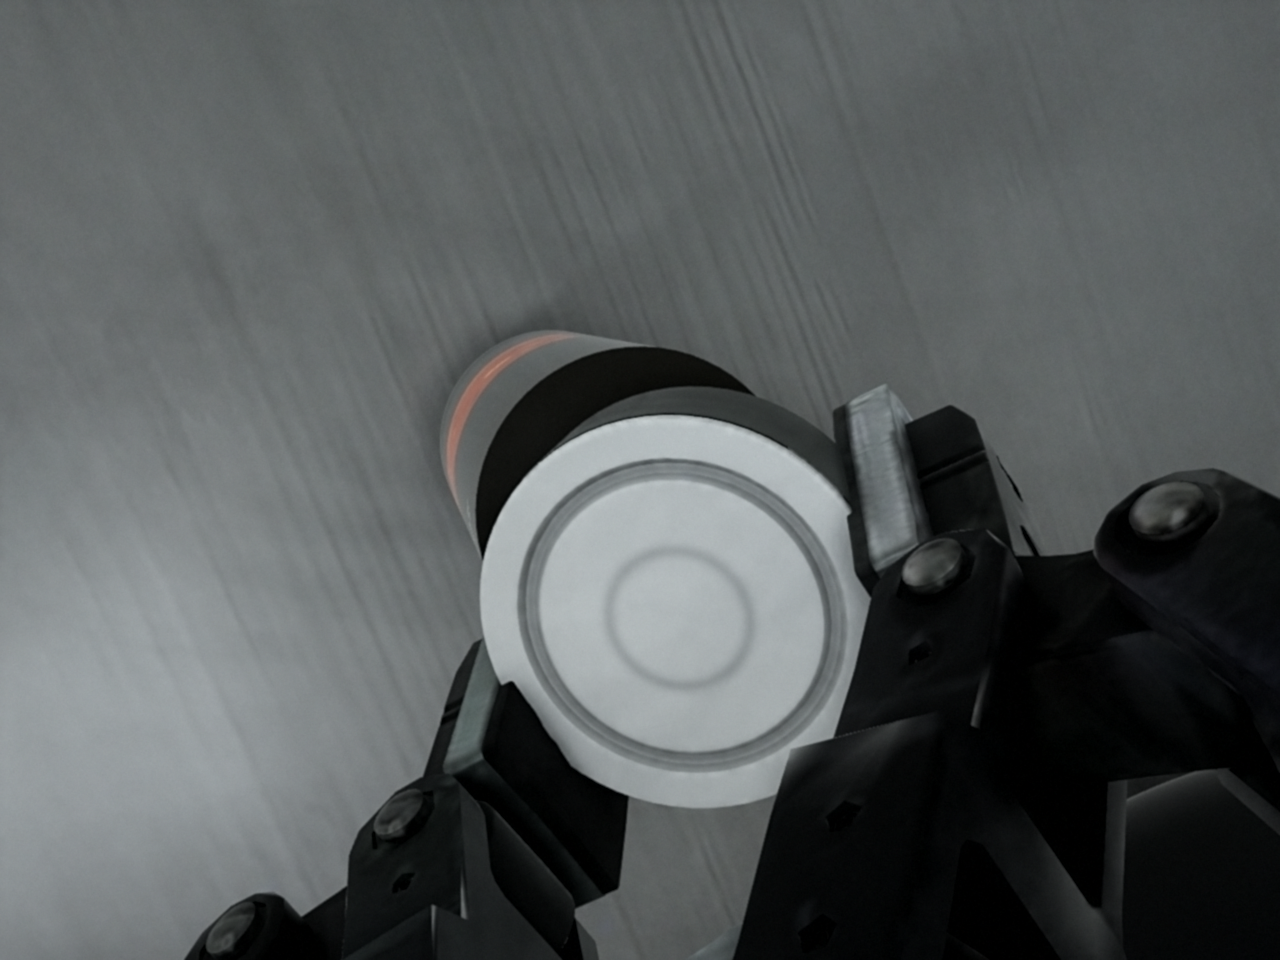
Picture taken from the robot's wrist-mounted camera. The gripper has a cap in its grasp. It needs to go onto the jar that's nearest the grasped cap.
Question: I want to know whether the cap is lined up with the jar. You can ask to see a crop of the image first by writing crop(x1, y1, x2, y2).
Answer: crop(430, 190, 1090, 850)
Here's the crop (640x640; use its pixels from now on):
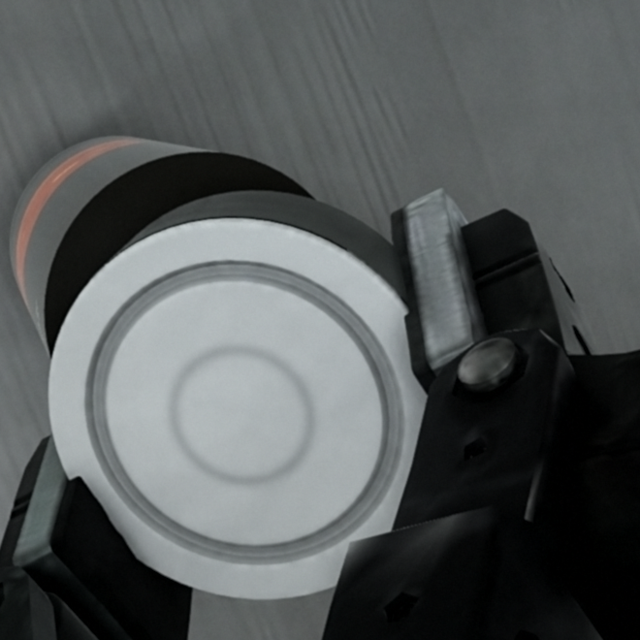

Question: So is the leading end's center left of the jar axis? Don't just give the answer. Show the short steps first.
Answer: Leading end at [263, 374], jar at [204, 311]
Gap along the axis ≈ 27.1 mm
Pushed straight on, it lands at [213, 334]
Its miss has a component of 9.5 px right
Scale that way ≈ 7.73 px/mm
Offset = 9.5 / 7.73 = 1.2 mm
Answer: No

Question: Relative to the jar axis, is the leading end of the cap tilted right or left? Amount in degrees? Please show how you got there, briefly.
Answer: Leading end at [263, 374]
10 mm back along its center line: [246, 406]
If it were straight, that would be at [286, 392]
The difference has a component of 38.0 px left
At about 9.58 px/mm, that's 38.0 / 9.58 = 4.0 mm
Its back end leans asin(4.0 / 10) = 24° that way, so its leading end points right
Answer: 24 degrees right

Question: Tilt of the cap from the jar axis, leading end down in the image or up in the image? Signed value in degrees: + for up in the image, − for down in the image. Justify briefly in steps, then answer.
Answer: Leading end at [263, 374]
10 mm back along its center line: [246, 406]
If it were straight, that would be at [286, 392]
The difference has a component of 15.0 px down in the image
At about 9.66 px/mm, that's 15.0 / 9.66 = 1.6 mm
Its back end leans asin(1.6 / 10) = 9° that way, so its leading end points up in the image
Answer: 9

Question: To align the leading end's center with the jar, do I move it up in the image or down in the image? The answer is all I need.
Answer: Up

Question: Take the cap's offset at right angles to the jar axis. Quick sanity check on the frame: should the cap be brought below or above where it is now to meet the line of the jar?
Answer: Above

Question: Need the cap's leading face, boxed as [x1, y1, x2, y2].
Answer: [83, 190, 453, 544]

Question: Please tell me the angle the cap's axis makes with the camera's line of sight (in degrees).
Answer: 22

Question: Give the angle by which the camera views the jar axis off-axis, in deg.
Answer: 14

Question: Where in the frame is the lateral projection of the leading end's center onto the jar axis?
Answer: [252, 347]

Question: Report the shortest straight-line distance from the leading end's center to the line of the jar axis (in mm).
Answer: 3.2
